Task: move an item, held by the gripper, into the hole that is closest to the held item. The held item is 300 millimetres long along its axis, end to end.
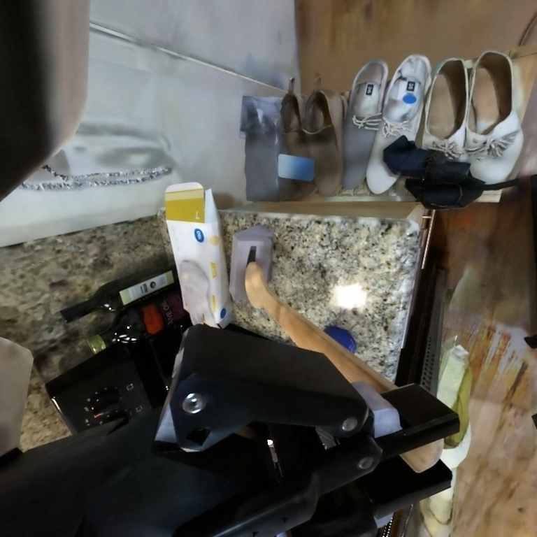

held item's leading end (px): (246, 277)
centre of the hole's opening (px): (250, 269)
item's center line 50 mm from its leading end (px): (255, 286)
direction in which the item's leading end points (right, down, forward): [-0.33, -0.21, 0.92]
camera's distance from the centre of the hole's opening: 37.6 cm
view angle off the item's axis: 20°
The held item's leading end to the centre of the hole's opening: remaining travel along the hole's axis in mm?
Hard to tell from this far: about 3 to 42 mm. A closer look would settle it.
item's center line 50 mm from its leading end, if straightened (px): (255, 291)
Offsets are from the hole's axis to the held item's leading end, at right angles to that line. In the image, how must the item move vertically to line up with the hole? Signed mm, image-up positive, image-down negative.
+9.3 mm
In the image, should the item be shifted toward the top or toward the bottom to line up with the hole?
Toward the top
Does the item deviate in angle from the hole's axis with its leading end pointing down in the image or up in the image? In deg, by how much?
down, 9°
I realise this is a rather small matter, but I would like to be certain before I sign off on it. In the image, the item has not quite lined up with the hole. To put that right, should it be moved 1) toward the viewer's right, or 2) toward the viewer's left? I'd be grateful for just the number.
1
